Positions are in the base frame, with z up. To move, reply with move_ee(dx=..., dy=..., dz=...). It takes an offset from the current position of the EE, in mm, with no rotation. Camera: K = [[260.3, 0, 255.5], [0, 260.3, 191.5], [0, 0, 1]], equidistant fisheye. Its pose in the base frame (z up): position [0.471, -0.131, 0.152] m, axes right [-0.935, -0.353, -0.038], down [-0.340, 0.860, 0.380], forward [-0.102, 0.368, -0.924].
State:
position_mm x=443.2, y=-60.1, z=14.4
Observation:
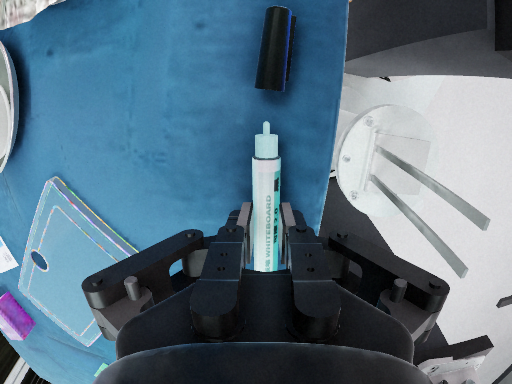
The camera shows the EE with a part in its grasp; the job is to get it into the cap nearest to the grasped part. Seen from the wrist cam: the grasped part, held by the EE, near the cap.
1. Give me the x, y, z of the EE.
x=443.2, y=-60.1, z=14.4
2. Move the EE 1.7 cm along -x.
move_ee(dx=-17.0, dy=0.0, dz=0.0)
